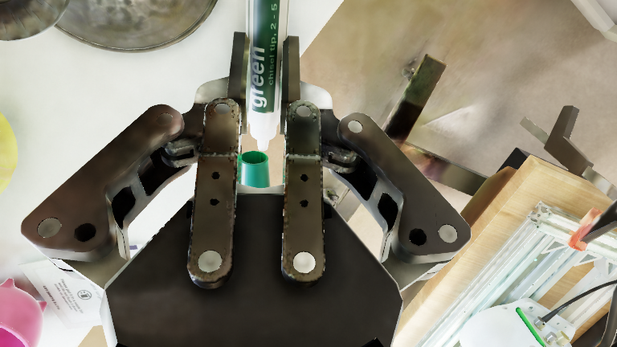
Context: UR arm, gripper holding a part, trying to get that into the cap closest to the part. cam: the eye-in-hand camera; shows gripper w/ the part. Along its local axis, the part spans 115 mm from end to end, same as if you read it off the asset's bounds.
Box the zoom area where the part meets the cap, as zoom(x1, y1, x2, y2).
zoom(220, 90, 320, 190)
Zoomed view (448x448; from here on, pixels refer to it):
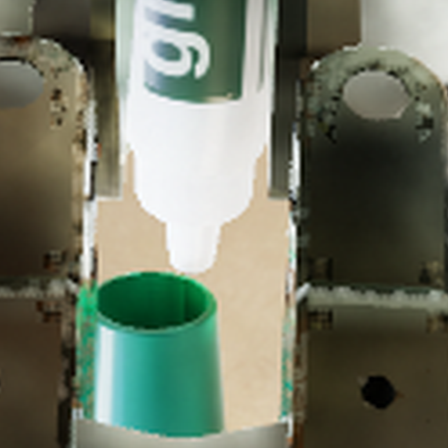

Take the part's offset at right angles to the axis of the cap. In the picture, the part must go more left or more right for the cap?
More left
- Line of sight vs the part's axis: 48°
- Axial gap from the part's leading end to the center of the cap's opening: 3 mm
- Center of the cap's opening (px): x=151, y=300
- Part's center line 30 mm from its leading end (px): x=199, y=61
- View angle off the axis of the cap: 60°
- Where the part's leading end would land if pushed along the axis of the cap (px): x=190, y=293

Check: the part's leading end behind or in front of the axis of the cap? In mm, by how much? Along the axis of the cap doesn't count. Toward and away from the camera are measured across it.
Behind, 2 mm

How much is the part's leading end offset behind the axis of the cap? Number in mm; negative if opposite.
2
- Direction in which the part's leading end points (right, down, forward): [-0.11, 0.70, 0.70]
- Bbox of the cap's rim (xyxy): [94, 273, 208, 329]

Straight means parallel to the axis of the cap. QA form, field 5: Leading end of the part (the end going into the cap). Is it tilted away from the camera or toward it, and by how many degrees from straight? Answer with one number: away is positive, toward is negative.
13°

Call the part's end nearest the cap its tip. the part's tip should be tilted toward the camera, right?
yes

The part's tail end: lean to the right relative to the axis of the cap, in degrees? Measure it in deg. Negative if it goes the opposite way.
1
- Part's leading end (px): x=191, y=272
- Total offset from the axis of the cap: 5 mm
